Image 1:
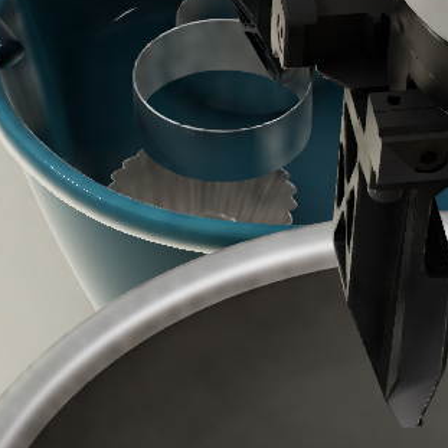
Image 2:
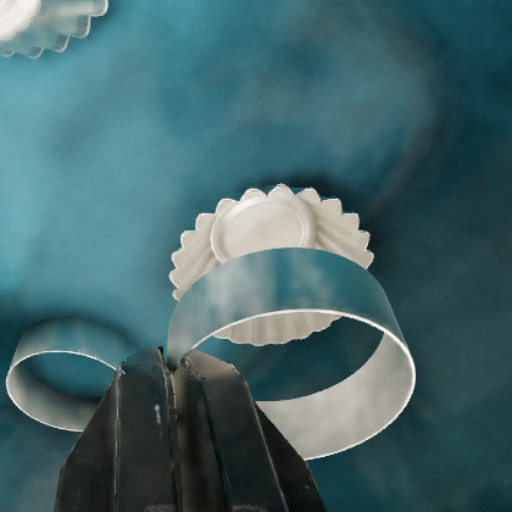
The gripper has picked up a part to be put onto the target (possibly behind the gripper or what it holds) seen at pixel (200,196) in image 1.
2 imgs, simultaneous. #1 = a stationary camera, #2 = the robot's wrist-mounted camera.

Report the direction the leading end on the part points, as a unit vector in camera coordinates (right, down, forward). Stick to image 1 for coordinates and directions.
[0.01, 0.73, 0.69]

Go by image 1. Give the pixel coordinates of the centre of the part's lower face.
(223,124)

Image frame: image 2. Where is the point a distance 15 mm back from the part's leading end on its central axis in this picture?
(284,390)

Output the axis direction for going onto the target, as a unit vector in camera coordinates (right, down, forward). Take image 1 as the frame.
[-0.01, 0.73, 0.68]

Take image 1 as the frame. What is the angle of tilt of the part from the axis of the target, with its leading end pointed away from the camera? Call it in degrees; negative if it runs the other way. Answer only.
1

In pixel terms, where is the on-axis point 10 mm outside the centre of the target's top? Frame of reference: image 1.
(200,169)

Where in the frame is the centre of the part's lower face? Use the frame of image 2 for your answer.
(275,337)

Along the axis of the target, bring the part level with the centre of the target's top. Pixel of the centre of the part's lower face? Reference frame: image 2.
(264,256)

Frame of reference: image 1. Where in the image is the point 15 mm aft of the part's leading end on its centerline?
(222,80)

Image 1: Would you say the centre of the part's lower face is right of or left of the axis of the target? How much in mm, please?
right, 6.0 mm

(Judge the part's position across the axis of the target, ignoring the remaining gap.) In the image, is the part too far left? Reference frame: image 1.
No

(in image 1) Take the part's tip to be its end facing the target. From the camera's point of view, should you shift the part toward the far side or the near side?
The far side

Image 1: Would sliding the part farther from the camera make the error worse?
No

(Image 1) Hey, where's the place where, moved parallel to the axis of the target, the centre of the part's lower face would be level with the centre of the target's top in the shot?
(222,207)

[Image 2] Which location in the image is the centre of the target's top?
(268,278)
